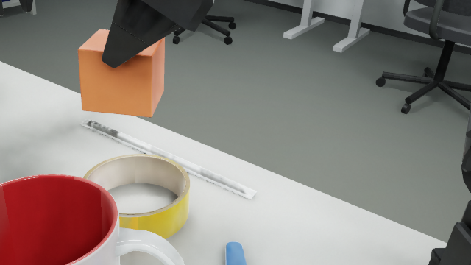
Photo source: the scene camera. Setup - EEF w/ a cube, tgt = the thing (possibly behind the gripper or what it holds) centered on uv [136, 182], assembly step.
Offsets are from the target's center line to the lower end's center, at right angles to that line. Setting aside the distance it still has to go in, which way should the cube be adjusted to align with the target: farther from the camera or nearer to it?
Nearer
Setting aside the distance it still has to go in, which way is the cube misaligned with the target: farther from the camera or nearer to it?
Farther
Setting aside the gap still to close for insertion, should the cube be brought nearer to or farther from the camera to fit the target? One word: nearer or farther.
nearer
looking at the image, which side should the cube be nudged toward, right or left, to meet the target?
right
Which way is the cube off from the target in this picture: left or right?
left
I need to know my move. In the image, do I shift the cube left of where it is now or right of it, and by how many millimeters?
Right of it, 7.5 mm
